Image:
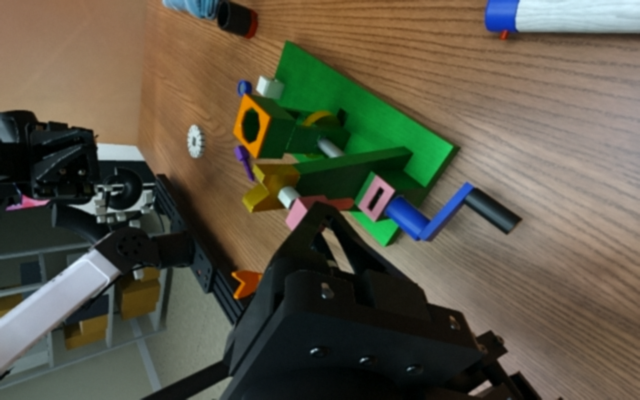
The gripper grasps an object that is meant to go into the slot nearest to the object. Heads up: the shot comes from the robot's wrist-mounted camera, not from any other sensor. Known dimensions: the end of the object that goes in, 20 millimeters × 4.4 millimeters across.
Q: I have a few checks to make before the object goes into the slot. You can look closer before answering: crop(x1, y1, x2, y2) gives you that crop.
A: crop(250, 110, 410, 270)
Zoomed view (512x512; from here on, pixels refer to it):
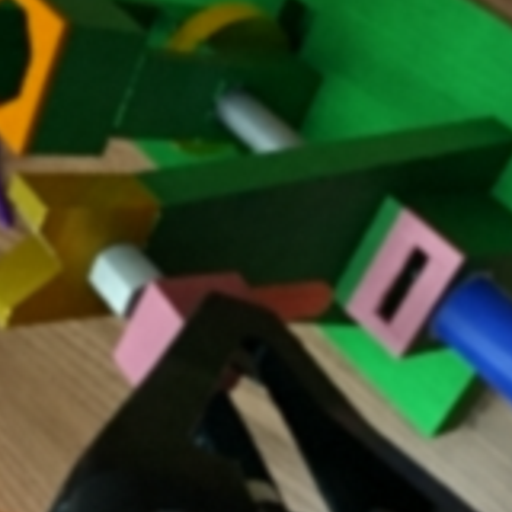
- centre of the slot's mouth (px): (400, 284)
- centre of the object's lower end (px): (312, 321)
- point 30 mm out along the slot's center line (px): (321, 294)
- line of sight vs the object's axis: 42 degrees
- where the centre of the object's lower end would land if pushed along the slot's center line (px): (413, 305)
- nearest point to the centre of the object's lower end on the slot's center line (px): (299, 297)

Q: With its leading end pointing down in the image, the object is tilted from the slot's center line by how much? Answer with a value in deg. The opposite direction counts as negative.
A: 0

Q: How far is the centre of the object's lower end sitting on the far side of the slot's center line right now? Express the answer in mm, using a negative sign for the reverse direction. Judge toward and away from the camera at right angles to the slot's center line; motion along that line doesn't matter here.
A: -3

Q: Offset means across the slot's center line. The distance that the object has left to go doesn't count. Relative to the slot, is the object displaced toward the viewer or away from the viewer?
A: Toward the viewer

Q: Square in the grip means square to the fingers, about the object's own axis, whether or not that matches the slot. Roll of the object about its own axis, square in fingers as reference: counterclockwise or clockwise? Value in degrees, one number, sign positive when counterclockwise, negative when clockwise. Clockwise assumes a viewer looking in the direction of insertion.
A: 2

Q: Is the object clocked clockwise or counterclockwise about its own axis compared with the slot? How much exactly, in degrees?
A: clockwise, 3 degrees

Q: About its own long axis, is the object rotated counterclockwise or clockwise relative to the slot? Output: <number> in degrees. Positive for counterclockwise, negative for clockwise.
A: -3
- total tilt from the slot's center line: 1 degree
